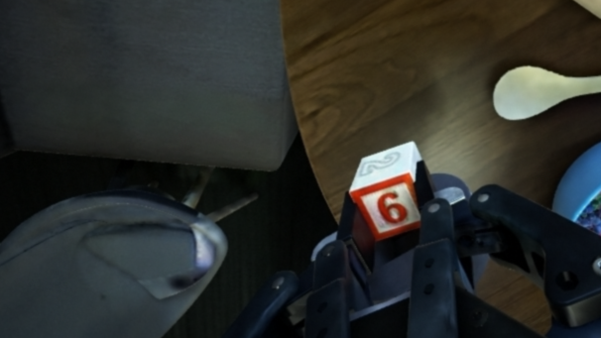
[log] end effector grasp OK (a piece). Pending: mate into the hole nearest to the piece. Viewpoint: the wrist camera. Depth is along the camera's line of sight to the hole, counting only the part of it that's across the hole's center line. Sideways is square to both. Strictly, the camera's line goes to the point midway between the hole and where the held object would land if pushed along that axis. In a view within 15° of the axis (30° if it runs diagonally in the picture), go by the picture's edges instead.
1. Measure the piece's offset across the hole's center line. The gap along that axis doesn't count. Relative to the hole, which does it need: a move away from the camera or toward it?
toward

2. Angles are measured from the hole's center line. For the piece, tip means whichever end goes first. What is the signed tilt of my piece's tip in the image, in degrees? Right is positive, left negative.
-10°

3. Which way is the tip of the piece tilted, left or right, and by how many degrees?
Left, 10 degrees

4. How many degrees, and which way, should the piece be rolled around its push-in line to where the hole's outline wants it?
7° counterclockwise.

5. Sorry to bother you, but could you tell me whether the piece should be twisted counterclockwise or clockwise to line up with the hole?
Counterclockwise

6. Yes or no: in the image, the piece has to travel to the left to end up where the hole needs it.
Yes
